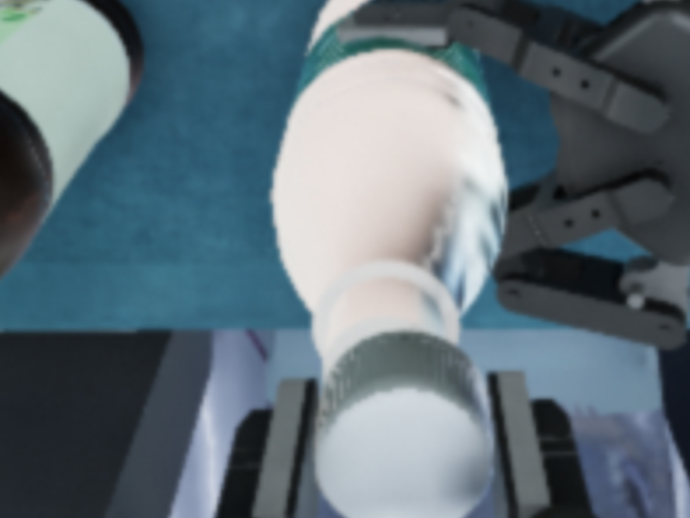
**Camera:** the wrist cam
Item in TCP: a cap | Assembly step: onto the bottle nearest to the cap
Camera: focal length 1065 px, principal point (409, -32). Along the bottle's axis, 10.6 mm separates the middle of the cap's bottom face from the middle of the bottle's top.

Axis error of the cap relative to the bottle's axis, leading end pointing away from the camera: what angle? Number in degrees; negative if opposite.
1
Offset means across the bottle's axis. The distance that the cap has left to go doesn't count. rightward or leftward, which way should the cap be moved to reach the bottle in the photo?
leftward
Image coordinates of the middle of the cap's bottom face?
(404, 403)
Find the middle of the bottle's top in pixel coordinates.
(385, 371)
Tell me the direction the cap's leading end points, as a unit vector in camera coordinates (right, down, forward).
[-0.01, -0.23, 0.97]
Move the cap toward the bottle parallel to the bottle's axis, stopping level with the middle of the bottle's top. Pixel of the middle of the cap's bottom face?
(404, 370)
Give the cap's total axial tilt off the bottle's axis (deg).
1 degree
